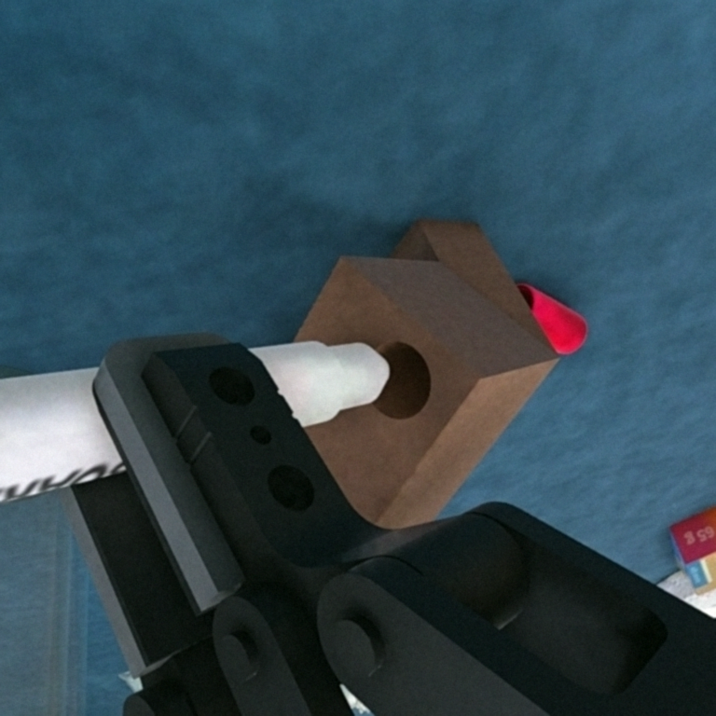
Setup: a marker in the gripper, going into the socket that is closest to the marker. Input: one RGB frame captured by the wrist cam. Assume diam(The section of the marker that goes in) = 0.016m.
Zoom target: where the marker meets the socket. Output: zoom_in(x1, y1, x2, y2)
zoom_in(230, 280, 460, 510)
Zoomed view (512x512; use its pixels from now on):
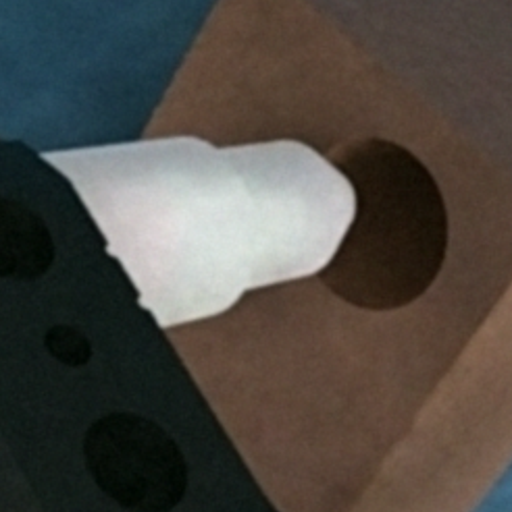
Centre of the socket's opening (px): [371, 224]
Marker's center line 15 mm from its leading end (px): [223, 221]
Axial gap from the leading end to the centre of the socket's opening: 0.002 m
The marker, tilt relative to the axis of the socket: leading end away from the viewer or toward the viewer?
Toward
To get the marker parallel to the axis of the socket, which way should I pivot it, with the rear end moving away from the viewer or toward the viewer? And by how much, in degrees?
8° toward
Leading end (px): [331, 200]
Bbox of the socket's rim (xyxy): [299, 136, 447, 310]
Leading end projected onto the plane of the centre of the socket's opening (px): [343, 198]
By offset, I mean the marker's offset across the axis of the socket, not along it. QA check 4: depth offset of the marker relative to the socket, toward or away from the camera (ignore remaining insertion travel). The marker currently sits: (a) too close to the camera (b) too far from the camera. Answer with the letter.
b
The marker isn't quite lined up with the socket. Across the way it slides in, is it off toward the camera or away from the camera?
away
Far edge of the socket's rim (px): [300, 237]
